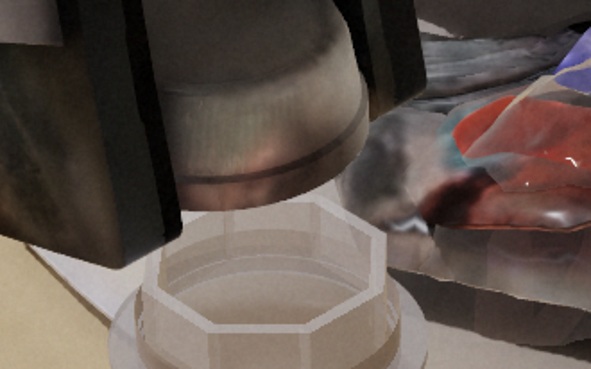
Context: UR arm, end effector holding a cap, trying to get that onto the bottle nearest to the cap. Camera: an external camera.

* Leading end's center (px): (217, 127)
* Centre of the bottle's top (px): (265, 260)
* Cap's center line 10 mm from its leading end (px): (212, 38)
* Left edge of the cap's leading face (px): (63, 135)
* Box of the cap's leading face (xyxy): [67, 48, 369, 212]
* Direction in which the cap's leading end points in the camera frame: [0.06, 0.87, 0.50]
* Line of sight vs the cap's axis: 58°
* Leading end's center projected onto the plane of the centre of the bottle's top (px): (220, 201)
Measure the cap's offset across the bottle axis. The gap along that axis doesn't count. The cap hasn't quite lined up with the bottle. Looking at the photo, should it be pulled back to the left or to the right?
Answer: It should be pulled back to the right.
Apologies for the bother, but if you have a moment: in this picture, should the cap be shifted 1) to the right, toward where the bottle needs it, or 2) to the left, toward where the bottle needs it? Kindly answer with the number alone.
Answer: 1
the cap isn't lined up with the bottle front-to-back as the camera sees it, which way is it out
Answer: back, away from the camera
